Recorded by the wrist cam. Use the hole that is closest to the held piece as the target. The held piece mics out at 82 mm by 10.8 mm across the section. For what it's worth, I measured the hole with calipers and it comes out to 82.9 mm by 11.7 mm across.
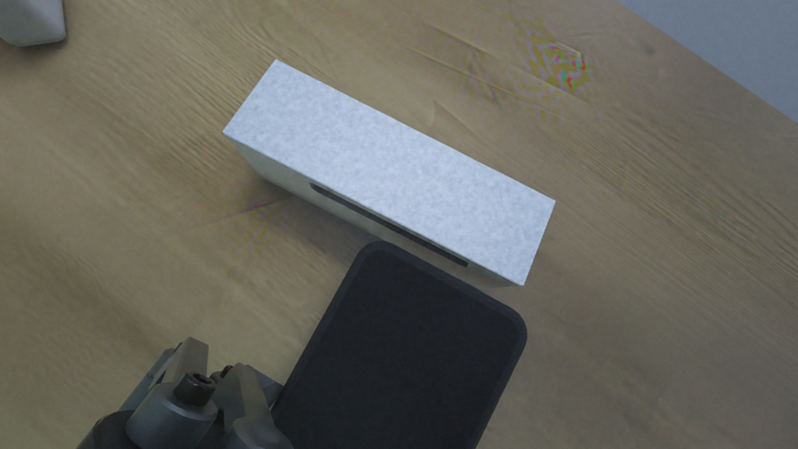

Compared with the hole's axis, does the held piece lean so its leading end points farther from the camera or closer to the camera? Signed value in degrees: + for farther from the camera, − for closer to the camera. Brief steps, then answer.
If it were straight, the held piece would be seen about 80° from end-on
It's seen about 88° from end-on
Its tail end leans 88 - 80 = 8° farther from the camera, so its leading end points closer to the camera
Final answer: -8

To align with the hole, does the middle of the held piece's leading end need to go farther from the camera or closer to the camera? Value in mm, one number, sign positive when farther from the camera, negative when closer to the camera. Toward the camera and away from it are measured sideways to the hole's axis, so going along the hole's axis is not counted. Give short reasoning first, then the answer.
Leading end at (450, 275), hole at (389, 225)
Gap along the axis ≈ 8.0 mm
Pushed straight in, it lands at (457, 259)
Its miss has a component of 0.2 px farther from the camera
Scale that way ≈ 0.5 px/mm
Offset = 0.2 / 0.5 = 0.4 mm
Final answer: -0.4

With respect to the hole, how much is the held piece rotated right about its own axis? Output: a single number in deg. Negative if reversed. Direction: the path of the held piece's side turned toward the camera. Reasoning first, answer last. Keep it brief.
Across its leading end, its midline runs from (383, 238) to (520, 313)
Matched to the hole, that would run from (382, 238) to (518, 312)
So it's rolled about 4° left
Final answer: -4

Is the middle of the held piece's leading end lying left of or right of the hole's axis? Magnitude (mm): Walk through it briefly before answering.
Leading end at (450, 275), hole at (389, 225)
Gap along the axis ≈ 8.0 mm
Pushed straight in, it lands at (457, 259)
Its miss has a component of 76.1 px right
Scale that way ≈ 2.19 px/mm
Offset = 76.1 / 2.19 = 34.7 mm
Final answer: 34.7 mm right

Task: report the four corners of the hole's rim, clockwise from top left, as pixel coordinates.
(307, 180), (473, 265), (465, 267), (312, 189)

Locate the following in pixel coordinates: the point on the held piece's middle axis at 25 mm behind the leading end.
(424, 325)

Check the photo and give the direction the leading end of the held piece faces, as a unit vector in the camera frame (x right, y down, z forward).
[0.48, -0.87, 0.09]

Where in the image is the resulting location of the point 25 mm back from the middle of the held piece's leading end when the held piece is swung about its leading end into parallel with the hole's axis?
(426, 327)
